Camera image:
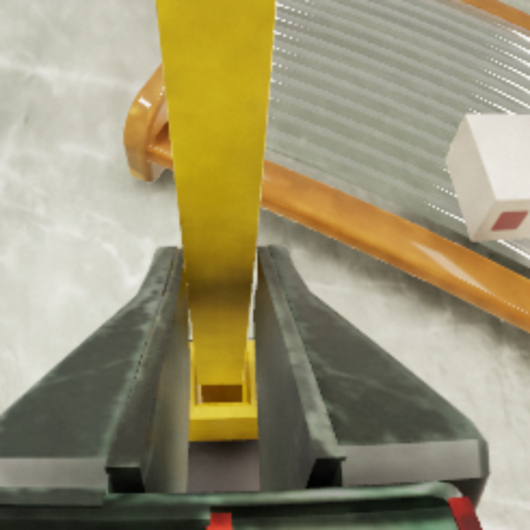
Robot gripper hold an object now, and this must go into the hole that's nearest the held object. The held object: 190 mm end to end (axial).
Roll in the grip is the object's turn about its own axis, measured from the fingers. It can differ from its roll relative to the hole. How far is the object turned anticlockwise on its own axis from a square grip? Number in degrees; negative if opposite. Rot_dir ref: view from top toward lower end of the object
+1
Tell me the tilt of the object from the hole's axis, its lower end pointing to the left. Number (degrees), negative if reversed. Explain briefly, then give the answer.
Lower end at [219, 365]
50 mm back along its center line: [219, 297]
If it were straight, that would be at [217, 297]
The difference has a component of 1.5 px to the right
At about 4.11 px/mm, that's 1.5 / 4.11 = 0.4 mm
Its top leans asin(0.4 / 50) = 0° that way
=> 0
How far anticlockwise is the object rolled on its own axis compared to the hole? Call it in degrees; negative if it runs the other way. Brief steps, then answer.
Across its lower end, its midline runs from [198, 366] to [240, 365]
Matched to the hole, that would run from [198, 366] to [240, 365]
So it's rolled about 0°
=> 0
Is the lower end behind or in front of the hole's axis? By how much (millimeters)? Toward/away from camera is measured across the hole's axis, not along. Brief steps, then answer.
Lower end at [219, 365], hole at [221, 379]
Gap along the axis ≈ 4.3 mm
Pushed straight in, it lands at [219, 370]
Its miss has a component of 8.8 px away from the viewer
Scale that way ≈ 2.97 px/mm
Offset = 8.8 / 2.97 = 3.0 mm
=> Behind, 3.0 mm
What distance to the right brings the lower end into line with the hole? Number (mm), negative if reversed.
+0.6
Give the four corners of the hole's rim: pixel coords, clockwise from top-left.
[194, 355], [247, 353], [249, 403], [195, 405]
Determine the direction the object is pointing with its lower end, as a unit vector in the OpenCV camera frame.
[0.03, 0.35, 0.94]
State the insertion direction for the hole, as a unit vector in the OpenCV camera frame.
[0.04, 0.35, 0.94]
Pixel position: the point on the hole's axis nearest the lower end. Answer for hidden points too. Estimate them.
[221, 374]
